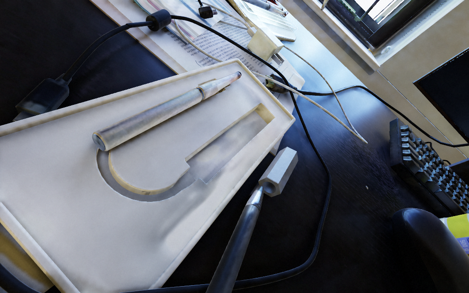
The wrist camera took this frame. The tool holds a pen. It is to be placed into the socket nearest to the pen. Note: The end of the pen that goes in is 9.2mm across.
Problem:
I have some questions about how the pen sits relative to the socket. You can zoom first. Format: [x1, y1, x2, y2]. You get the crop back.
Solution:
[220, 140, 320, 240]
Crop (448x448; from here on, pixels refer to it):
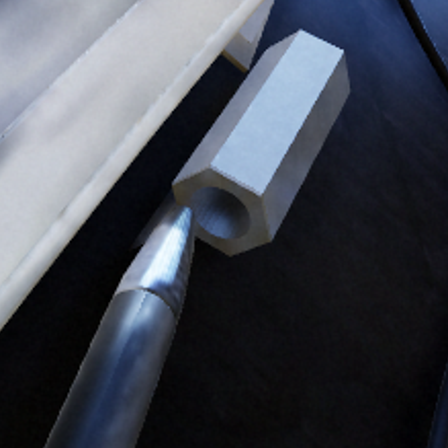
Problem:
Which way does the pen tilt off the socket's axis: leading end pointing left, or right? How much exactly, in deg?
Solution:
Left, 8 deg
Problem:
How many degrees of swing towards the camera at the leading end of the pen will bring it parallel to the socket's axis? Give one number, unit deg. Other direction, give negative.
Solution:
8
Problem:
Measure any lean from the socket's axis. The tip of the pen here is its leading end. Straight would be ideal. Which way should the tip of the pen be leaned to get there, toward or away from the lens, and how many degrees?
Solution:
Toward the lens, 8°
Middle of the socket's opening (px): (219, 213)
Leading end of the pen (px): (182, 216)
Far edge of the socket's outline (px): (207, 231)
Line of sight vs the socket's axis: 46 deg
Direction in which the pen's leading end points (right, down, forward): [0.35, -0.43, 0.83]
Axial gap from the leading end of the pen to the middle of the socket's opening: 4.6 mm
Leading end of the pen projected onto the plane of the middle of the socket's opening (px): (194, 197)
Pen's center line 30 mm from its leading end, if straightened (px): (85, 362)
